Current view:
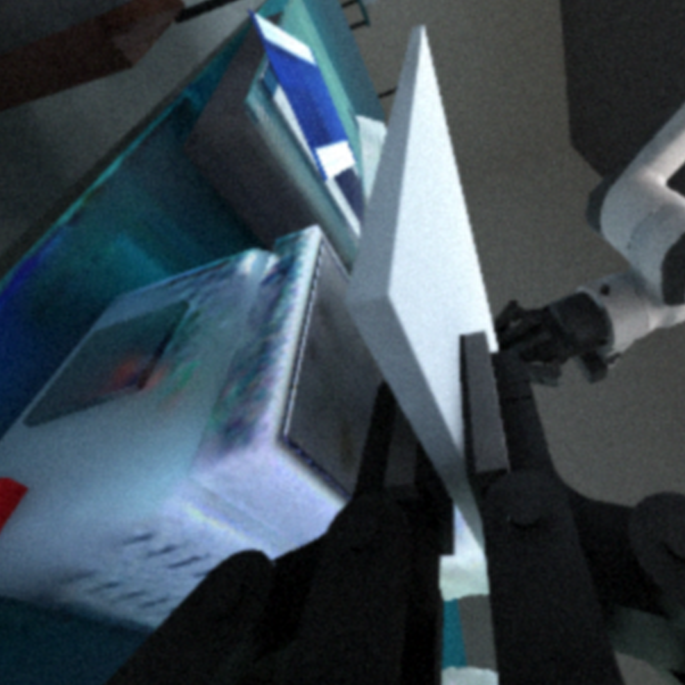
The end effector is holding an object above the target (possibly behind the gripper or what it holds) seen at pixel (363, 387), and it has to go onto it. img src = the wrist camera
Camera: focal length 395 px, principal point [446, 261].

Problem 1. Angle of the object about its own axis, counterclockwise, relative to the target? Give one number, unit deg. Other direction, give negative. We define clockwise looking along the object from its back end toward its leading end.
1
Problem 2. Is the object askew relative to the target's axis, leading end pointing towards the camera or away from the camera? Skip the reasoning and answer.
away
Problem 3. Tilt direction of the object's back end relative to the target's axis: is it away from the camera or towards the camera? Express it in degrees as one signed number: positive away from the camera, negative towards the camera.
-2
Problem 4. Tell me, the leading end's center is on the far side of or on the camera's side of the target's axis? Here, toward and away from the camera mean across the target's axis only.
camera's side
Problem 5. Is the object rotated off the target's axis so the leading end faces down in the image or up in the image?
up
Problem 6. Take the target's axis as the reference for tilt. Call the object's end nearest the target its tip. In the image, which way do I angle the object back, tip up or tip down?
Tip down
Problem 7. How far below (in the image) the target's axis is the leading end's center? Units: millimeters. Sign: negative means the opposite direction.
-2.6
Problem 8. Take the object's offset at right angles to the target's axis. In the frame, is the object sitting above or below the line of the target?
Above
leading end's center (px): [474, 345]
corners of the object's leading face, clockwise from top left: [411, 27], [491, 350], [533, 644], [341, 304]
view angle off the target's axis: 70°
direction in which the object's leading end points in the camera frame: [-0.97, 0.19, 0.12]
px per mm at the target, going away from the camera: 0.7
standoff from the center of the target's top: 61.4 mm
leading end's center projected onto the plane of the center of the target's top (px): [350, 385]
